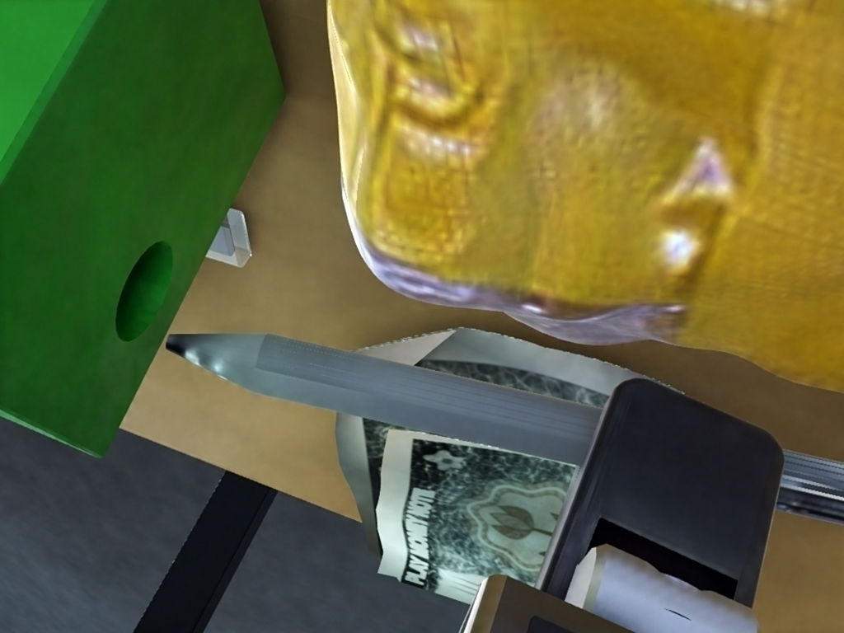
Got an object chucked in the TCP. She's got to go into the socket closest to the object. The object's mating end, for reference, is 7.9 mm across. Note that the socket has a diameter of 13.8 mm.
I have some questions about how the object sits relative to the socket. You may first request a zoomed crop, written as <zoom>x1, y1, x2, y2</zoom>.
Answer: <zoom>0, 150, 410, 560</zoom>
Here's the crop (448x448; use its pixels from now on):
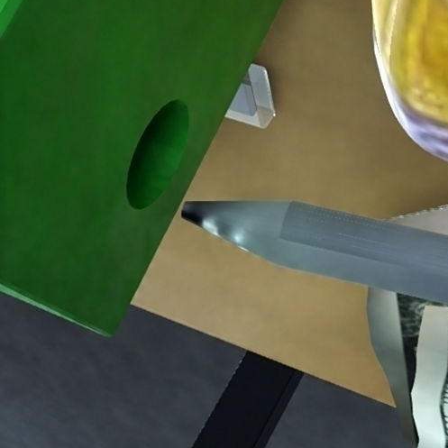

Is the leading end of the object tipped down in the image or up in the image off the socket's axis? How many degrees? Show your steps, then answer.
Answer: Leading end at (183, 209)
30 mm back along its center line: (439, 265)
If it were straight, that would be at (424, 308)
The difference has a component of 45.0 px up in the image
At about 8.89 px/mm, that's 45.0 / 8.89 = 5.1 mm
Its tail end leans asin(5.1 / 30) = 10° that way, so its leading end points down in the image
=> Down, 10°

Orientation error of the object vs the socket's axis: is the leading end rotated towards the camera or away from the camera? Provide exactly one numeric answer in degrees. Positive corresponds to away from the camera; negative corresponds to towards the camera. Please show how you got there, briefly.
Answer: If it were straight, the object would be seen about 70° from end-on
It's seen about 76° from end-on
Its tail end leans 76 - 70 = 6° away from the camera, so its leading end points towards the camera
=> -6
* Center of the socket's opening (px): (159, 155)
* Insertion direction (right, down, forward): [-0.92, -0.36, 0.12]
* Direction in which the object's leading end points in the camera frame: [-0.98, -0.21, 0.00]
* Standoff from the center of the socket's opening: 5.4 mm
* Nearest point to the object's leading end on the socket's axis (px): (200, 172)
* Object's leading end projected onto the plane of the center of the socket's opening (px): (141, 192)
